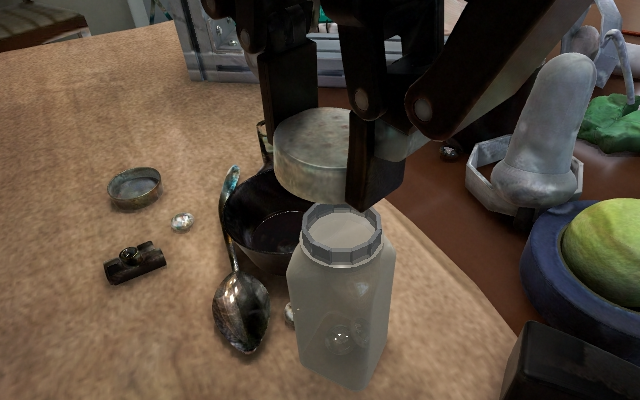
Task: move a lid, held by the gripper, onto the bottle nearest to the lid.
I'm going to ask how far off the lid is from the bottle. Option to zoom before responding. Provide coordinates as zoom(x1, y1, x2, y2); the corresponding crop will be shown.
zoom(250, 110, 470, 330)
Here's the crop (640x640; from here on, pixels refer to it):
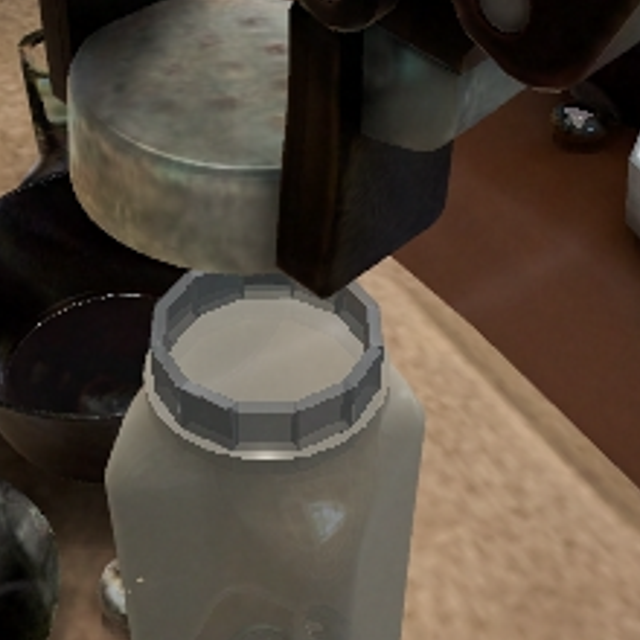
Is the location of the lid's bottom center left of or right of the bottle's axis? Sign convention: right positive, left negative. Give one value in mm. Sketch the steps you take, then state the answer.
Bottom at (228, 175), bottle at (265, 325)
Gap along the axis ≈ 32.7 mm
Pushed straight on, it lands at (235, 354)
Its miss has a component of 30.8 px left
Scale that way ≈ 6.74 px/mm
Offset = 30.8 / 6.74 = 4.6 mm
Answer: -4.6
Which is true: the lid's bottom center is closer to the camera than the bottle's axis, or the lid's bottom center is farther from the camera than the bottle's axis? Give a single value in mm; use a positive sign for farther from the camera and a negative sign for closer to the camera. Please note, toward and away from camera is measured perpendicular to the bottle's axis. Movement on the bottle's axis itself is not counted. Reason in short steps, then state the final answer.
Bottom at (228, 175), bottle at (265, 325)
Gap along the axis ≈ 32.7 mm
Pushed straight on, it lands at (235, 354)
Its miss has a component of 28.3 px closer to the camera
Scale that way ≈ 4.72 px/mm
Offset = 28.3 / 4.72 = 6.0 mm
Answer: -6.0
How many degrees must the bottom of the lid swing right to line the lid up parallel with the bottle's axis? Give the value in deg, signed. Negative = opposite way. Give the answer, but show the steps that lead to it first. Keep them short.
Bottom at (228, 175)
10 mm back along its center line: (234, 110)
If it were straight, that would be at (226, 110)
The difference has a component of 7.9 px right
At about 8.08 px/mm, that's 7.9 / 8.08 = 1.0 mm
Its tail end leans asin(1.0 / 10) = 6° that way, so its bottom points left
Answer: 6
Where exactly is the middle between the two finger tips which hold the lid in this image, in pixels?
(240, 163)
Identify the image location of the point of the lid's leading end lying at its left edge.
(69, 167)
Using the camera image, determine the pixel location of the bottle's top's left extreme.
(148, 328)
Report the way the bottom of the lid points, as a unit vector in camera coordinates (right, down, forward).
[-0.05, 0.75, 0.66]
